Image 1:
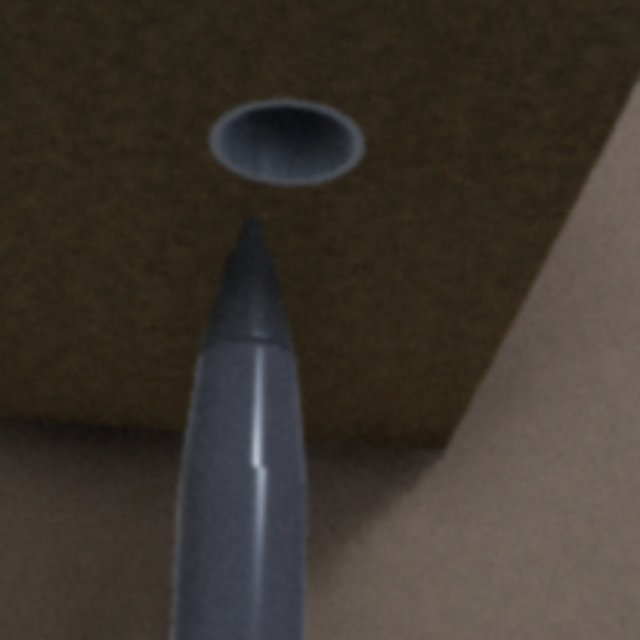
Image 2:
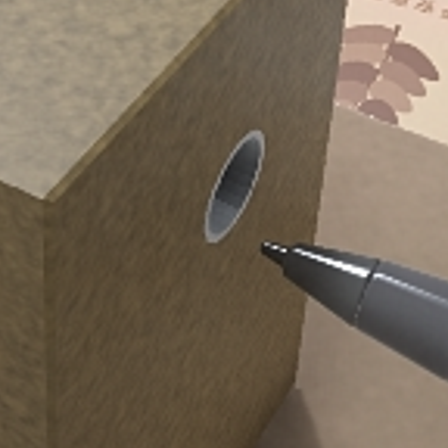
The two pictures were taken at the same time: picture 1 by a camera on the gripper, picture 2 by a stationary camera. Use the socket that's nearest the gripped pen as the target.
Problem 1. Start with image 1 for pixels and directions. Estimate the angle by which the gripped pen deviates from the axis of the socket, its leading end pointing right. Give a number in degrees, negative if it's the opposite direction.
-1.3
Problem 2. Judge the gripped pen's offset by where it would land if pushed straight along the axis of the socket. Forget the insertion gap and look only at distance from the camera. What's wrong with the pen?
Too far from the camera.
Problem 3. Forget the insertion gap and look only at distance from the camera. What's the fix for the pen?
Move it toward the camera.
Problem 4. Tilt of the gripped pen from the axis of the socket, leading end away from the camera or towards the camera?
Towards
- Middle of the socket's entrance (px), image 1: (286, 144)
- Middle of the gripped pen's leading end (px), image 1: (251, 216)
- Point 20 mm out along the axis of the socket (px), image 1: (276, 380)
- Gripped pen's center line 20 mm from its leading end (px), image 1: (244, 460)
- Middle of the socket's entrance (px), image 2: (235, 186)
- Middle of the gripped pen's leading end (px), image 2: (259, 245)
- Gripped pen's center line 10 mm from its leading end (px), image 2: (350, 285)
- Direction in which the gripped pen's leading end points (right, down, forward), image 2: [-0.91, -0.36, 0.19]
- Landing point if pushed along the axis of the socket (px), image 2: (222, 229)
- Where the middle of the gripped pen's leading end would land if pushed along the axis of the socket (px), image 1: (253, 170)
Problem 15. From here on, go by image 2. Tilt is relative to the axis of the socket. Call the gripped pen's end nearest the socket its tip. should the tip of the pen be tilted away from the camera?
yes
